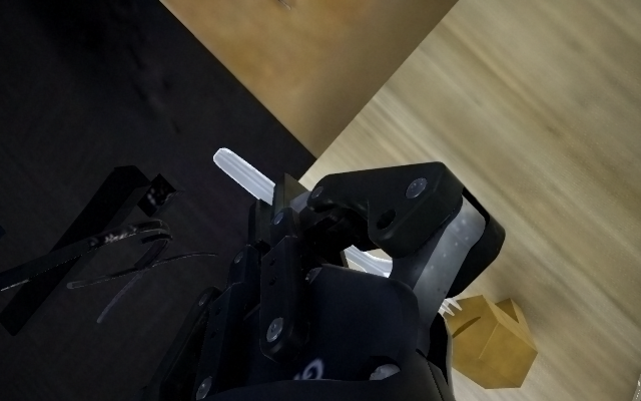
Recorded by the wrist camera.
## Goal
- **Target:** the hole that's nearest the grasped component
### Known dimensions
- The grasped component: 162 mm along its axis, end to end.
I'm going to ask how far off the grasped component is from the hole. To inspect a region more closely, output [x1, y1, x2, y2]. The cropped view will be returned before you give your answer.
[360, 210, 530, 380]
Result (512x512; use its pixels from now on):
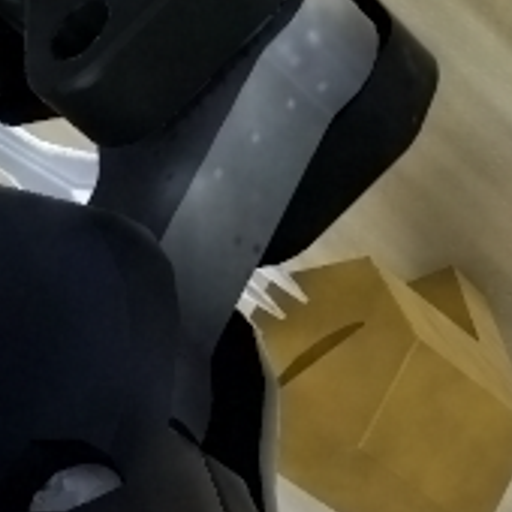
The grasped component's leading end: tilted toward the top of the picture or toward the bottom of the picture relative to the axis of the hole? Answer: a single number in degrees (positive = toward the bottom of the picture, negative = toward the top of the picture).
-1
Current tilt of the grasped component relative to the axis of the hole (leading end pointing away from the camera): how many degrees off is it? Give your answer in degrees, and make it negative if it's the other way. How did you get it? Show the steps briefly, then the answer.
Leading end at [272, 327]
50 mm back along its center line: [103, 209]
If it were straight, that would be at [95, 198]
The difference has a component of 11.3 px nearer to the camera
At about 3.47 px/mm, that's 11.3 / 3.47 = 3.3 mm
Its tail end leans asin(3.3 / 50) = 4° that way, so its leading end points further from the camera
So: 4
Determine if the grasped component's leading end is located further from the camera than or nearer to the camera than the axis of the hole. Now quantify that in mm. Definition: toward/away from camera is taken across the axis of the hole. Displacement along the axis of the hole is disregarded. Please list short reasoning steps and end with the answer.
Leading end at [272, 327], hole at [312, 354]
Gap along the axis ≈ 3.8 mm
Pushed straight in, it lands at [285, 336]
Its miss has a component of 32.7 px further from the camera
Scale that way ≈ 4.11 px/mm
Offset = 32.7 / 4.11 = 8.0 mm
So: 8.0 mm further
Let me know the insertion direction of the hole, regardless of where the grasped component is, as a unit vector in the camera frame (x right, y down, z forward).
[0.73, 0.56, 0.39]
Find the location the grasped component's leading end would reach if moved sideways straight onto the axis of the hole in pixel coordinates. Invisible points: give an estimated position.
[299, 345]
